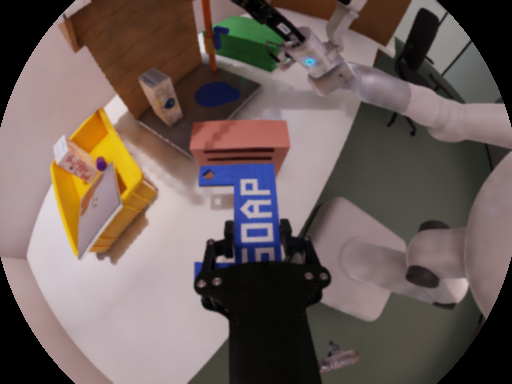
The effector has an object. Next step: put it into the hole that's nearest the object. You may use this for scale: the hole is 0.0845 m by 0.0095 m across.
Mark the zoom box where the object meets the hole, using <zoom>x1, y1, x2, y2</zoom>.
<zoom>120, 140, 300, 320</zoom>
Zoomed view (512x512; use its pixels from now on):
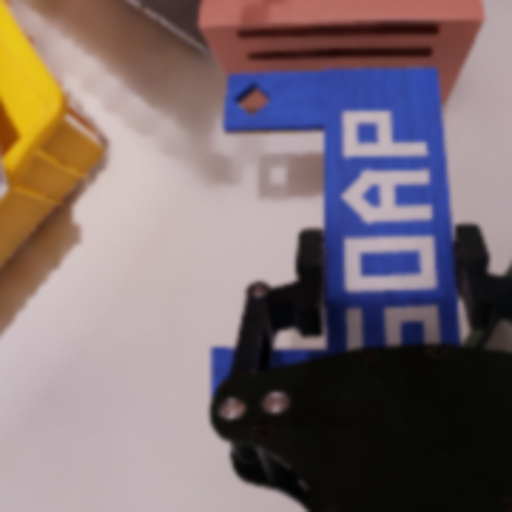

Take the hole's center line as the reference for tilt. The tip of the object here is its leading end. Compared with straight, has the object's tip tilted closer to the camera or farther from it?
Farther from the camera.

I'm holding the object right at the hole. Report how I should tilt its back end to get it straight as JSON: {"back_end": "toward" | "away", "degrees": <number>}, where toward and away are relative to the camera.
{"back_end": "away", "degrees": 7}

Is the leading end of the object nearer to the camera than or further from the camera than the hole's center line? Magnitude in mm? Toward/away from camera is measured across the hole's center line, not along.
Can't tell exactly from this view: probably between 6 mm nearer and 4 mm further. A closer look or another angle would help.

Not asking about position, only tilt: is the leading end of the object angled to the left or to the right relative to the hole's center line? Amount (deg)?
Right, 1°

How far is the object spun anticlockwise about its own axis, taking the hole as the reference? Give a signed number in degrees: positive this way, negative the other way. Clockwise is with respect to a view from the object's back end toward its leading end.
1
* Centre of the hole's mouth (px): (338, 30)
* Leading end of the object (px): (332, 74)
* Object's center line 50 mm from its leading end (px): (331, 194)
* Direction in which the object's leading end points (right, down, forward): [-0.04, -0.92, 0.39]
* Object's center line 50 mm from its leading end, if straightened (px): (334, 198)
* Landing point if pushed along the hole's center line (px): (331, 29)
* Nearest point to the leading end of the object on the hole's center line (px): (338, 74)
